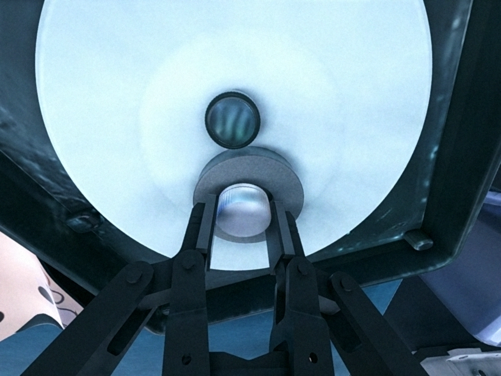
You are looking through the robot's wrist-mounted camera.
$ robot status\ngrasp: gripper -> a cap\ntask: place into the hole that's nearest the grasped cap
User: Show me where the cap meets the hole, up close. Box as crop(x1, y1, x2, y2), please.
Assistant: crop(160, 130, 280, 250)
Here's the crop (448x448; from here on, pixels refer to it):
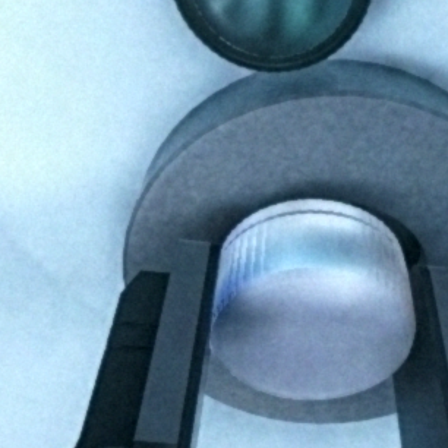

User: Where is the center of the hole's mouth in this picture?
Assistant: [333, 285]

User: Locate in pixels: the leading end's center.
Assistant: [311, 267]

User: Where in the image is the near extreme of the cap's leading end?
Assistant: [305, 197]

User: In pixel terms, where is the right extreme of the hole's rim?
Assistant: [430, 278]

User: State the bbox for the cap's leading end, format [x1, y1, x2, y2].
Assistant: [219, 198, 404, 325]

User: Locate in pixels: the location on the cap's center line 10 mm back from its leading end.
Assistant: [312, 311]

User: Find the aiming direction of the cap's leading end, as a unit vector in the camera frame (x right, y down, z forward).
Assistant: [-0.03, -0.67, 0.74]

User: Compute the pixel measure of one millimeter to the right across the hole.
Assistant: 5.4

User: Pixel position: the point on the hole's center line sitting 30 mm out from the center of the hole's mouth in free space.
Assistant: [344, 410]

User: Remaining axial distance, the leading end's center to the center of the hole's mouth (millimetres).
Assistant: 3 mm

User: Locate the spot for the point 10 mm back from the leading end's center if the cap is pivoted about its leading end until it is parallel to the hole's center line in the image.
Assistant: [313, 304]

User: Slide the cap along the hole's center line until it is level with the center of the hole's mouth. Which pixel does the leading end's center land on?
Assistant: [311, 257]

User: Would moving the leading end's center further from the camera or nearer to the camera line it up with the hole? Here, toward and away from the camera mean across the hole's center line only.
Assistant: further

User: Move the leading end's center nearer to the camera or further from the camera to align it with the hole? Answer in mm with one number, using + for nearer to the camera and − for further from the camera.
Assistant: -7

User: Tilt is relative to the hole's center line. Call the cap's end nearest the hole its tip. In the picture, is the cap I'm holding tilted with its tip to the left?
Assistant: No

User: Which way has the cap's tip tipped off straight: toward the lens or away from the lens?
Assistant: Toward the lens, by 10°.

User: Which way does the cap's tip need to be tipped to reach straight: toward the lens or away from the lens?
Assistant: Away from the lens, by 10°.

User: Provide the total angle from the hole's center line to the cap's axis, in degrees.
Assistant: 10
